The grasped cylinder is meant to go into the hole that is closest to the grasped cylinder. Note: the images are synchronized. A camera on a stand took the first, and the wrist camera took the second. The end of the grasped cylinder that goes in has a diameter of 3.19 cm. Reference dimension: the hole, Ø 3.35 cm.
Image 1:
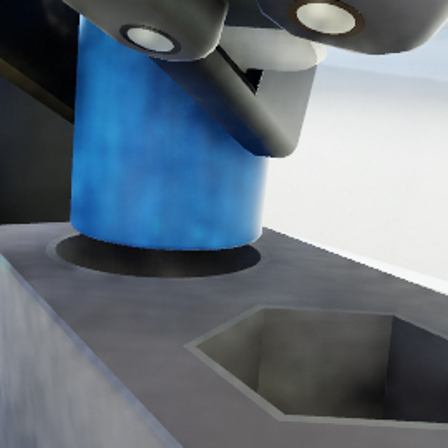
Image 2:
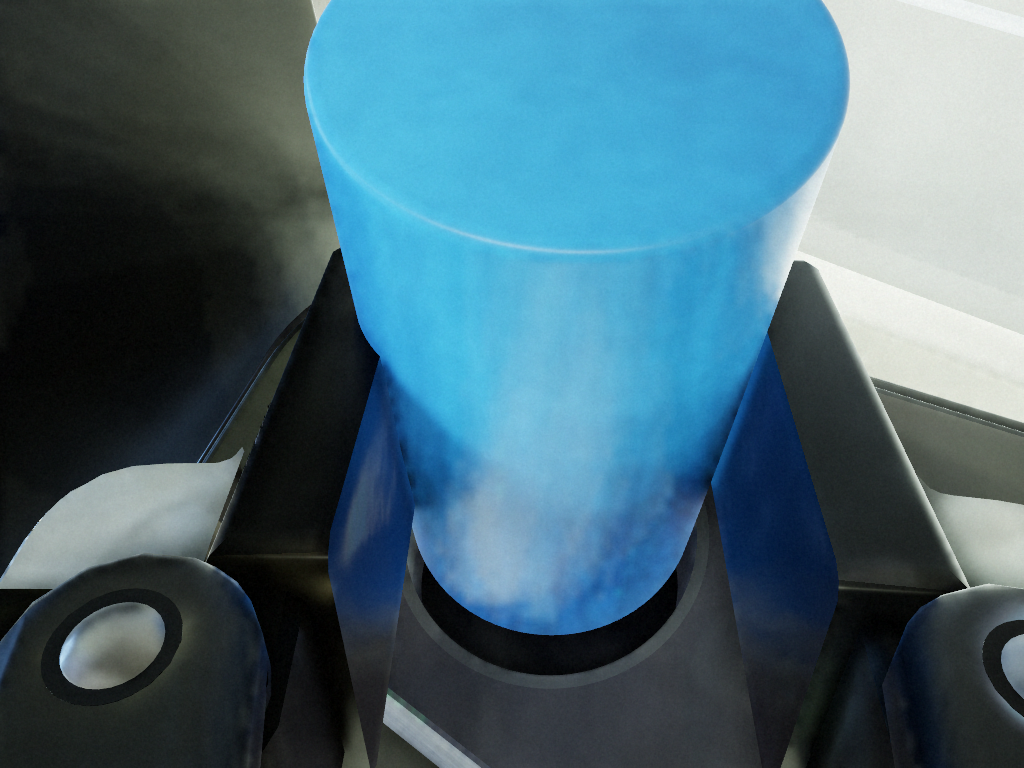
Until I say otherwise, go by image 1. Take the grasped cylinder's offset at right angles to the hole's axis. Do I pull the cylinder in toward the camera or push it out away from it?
Pull it in toward the camera, 1.8 mm.

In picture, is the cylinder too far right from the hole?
Yes

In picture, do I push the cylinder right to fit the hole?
No
